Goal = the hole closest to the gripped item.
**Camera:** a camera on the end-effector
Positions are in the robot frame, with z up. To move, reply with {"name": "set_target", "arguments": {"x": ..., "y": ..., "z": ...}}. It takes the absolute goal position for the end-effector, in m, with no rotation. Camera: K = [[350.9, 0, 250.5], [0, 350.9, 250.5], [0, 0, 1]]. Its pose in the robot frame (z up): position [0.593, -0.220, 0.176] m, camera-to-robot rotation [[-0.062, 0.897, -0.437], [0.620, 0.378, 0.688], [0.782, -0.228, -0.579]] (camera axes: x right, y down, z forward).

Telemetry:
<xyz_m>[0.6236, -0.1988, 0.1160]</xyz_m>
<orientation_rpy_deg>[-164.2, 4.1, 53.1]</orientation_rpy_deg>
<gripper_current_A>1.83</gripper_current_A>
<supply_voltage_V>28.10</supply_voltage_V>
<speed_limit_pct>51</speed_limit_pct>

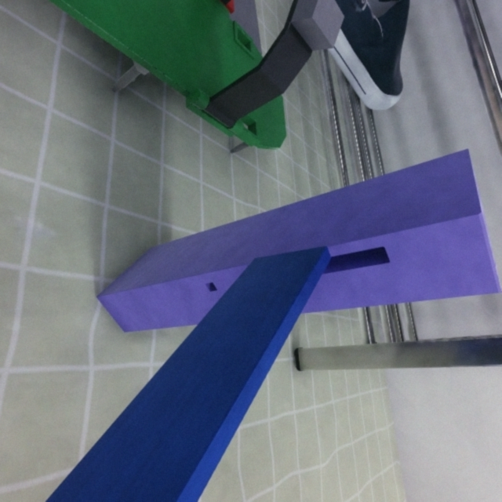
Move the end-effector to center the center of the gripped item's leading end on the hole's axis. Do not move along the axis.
{"name": "set_target", "arguments": {"x": 0.6324, "y": -0.1852, "z": 0.1227}}
